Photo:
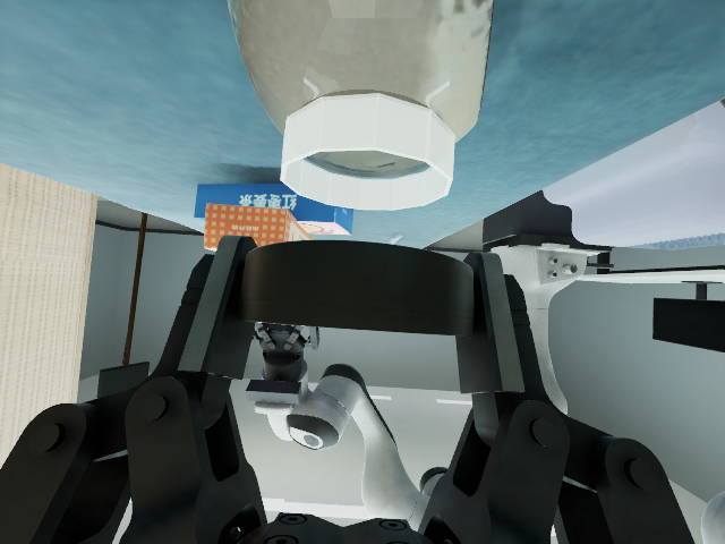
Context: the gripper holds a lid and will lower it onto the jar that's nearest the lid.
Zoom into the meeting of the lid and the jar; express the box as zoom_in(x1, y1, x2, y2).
zoom_in(150, 30, 600, 480)
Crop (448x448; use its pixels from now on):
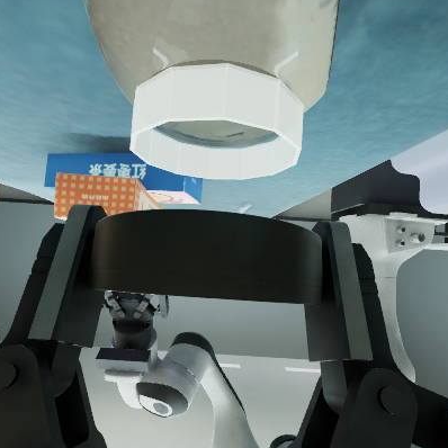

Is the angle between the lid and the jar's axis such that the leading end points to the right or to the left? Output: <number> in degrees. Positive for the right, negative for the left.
0.3

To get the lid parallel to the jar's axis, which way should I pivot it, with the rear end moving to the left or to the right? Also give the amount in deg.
0.3 deg right

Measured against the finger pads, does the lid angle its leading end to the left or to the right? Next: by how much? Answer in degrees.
0.2 deg right

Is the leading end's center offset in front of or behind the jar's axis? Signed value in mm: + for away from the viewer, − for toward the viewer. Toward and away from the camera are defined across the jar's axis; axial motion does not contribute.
-10.5

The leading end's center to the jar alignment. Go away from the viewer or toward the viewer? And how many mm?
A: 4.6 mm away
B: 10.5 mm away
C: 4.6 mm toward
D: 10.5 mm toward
B

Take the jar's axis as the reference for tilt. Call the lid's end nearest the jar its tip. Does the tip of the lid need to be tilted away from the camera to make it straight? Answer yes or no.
no

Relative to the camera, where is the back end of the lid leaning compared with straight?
Toward the camera
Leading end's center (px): (208, 240)
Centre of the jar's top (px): (214, 157)
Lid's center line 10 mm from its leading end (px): (206, 273)
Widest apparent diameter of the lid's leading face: 226 px
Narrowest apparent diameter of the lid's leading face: 46 px
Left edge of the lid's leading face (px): (103, 233)
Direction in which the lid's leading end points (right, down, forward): [0.07, -0.98, 0.19]
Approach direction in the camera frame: [0.06, -1.00, 0.04]
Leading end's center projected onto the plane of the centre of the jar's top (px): (214, 145)
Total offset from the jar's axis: 10.5 mm
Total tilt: 8.3 deg
